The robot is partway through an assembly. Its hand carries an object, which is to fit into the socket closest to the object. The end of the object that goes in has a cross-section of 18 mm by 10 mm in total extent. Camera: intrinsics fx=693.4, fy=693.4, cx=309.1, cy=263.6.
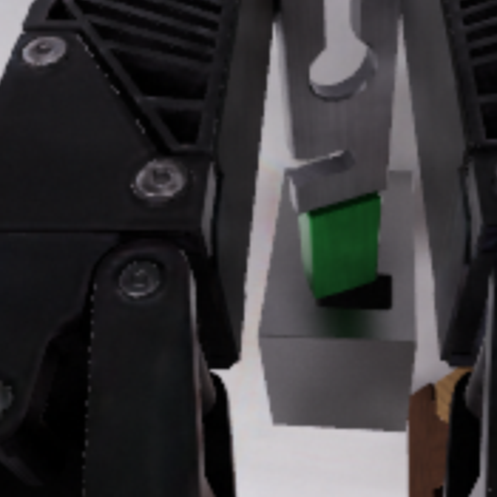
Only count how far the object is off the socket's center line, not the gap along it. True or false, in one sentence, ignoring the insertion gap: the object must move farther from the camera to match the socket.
False, it must not move farther from the camera.
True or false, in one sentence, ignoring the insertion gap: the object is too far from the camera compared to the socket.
True, it is too far from the camera.
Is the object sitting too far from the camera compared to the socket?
Yes
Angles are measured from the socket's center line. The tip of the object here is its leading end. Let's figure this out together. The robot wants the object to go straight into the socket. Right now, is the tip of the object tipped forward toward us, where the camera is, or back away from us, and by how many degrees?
Back away from us, 7 degrees.
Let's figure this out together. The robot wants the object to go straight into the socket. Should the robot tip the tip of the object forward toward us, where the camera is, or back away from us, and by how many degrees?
Forward toward us, 7 degrees.
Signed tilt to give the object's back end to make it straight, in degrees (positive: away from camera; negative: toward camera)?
+7°
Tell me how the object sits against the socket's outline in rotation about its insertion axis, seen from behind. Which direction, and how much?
Counterclockwise, 24 degrees
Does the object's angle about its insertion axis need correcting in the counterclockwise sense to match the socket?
No.
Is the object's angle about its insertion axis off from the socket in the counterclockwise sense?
Yes.
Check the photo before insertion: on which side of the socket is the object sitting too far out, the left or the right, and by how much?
The left, 4.0 mm
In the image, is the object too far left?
Yes
